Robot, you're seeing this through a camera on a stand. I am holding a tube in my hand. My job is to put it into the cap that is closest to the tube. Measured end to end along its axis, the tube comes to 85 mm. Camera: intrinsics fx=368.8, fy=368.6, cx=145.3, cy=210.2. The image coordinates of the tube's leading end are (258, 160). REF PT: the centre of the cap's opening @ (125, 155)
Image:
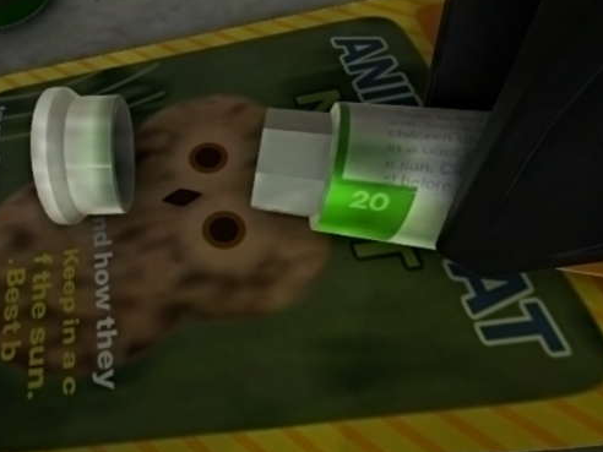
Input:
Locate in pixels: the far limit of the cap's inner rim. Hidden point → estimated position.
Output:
(133, 155)
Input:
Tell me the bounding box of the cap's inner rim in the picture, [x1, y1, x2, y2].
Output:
[113, 102, 134, 206]
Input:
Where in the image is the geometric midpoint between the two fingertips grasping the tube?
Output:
(443, 206)
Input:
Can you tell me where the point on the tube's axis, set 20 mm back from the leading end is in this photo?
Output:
(352, 171)
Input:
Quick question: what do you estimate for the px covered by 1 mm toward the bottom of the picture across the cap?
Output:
4.1
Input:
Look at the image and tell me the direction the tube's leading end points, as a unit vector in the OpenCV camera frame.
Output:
[-0.94, -0.16, 0.29]
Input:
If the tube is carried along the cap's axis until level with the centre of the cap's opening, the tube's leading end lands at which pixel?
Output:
(125, 164)
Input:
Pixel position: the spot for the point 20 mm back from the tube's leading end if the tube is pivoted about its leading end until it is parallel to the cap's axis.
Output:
(349, 157)
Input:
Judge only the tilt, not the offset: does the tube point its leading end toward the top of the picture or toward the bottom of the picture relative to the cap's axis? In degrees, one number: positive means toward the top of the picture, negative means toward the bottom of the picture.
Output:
+9
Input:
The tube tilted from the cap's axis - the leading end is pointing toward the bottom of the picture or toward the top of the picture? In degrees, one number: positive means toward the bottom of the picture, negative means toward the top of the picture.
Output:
-9
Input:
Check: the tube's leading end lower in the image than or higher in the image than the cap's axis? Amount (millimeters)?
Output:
Lower, 2.4 mm
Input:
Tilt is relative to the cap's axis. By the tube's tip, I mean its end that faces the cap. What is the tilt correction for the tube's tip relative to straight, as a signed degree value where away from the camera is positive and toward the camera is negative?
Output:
-10°
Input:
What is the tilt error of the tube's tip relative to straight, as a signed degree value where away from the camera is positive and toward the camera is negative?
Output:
+10°
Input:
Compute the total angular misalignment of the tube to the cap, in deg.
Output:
13°
